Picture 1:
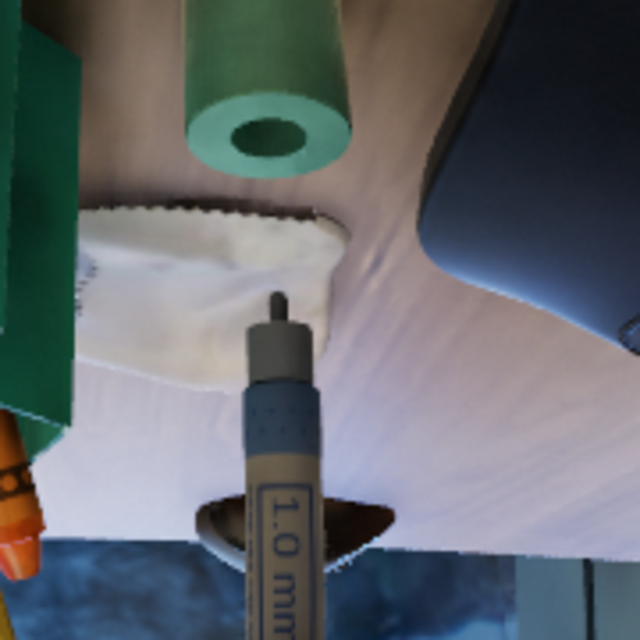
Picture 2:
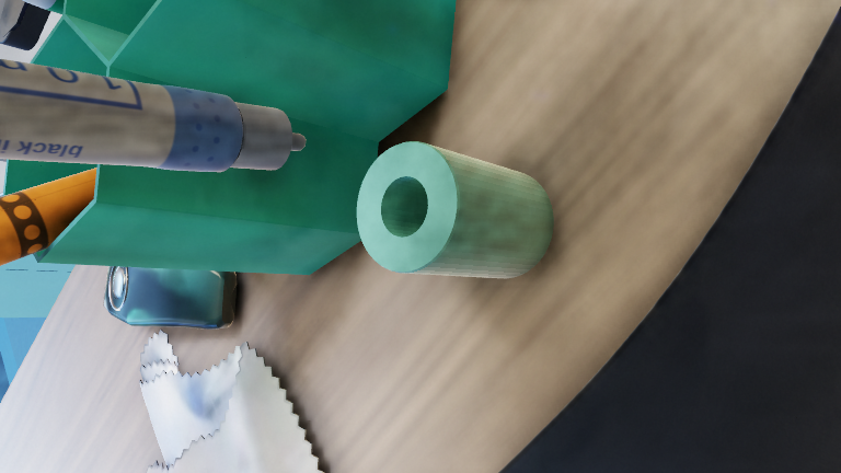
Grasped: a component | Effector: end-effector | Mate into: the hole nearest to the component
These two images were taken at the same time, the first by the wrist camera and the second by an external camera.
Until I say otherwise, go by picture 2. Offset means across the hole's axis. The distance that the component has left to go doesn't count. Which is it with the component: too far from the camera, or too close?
Too close to the camera, 3.7 mm.

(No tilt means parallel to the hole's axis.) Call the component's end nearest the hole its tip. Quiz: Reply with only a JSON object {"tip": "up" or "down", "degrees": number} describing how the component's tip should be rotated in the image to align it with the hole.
{"tip": "down", "degrees": 6}

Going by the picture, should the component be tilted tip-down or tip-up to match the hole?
tip-down

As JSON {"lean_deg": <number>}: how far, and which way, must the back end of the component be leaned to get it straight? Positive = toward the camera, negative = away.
{"lean_deg": 2}

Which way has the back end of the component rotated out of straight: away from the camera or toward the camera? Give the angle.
Away from the camera, 2°

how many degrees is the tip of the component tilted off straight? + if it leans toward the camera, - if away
+2°

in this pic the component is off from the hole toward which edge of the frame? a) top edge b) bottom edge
a

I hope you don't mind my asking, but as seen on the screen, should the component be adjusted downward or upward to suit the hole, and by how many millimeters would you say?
Downward, 8.1 mm

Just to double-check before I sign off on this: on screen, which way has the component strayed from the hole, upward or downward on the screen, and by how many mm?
Upward, 8.1 mm
